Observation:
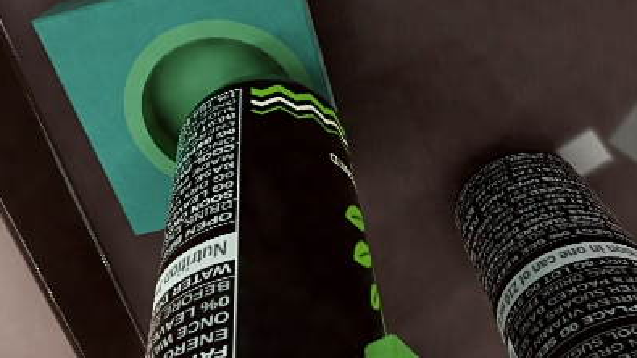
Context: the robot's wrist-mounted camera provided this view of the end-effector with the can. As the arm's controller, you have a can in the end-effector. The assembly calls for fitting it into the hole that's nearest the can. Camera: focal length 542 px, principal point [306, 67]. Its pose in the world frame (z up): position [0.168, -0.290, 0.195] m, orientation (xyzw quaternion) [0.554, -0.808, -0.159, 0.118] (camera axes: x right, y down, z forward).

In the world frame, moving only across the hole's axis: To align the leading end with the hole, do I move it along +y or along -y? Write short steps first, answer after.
Move right ≈ -14.8 mm, along [-0.56, -0.83, 0.00]
Move to the far side ≈ 2.7 mm, along [-0.83, 0.56, 0.00]
y: -14.8 × -0.83 + 2.7 × 0.56 = 13.8 mm
Answer: +y
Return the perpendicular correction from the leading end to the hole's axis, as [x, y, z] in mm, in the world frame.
[6.0, 13.8, 0.0]
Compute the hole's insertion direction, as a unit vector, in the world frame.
[0.00, 0.00, -1.00]
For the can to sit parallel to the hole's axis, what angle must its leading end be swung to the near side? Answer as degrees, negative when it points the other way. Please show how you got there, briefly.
If it were straight, the can would be seen about 29° from end-on
It's seen about 42° from end-on
Its rear end leans 42 - 29 = 13° to the far side, so its leading end points to the near side
Answer: -13
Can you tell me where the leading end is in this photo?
[262, 124]
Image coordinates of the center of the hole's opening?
[220, 111]
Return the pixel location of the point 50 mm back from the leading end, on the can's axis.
[266, 253]
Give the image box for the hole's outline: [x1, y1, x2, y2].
[141, 37, 299, 177]
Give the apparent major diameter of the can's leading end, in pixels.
131 px
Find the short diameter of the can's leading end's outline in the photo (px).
97 px
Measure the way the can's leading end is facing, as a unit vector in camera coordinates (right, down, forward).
[-0.08, -0.59, 0.81]
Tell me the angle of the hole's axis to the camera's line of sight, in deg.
29°
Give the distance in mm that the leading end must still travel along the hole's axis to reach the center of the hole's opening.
8.2 mm
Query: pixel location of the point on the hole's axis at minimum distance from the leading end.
[217, 123]
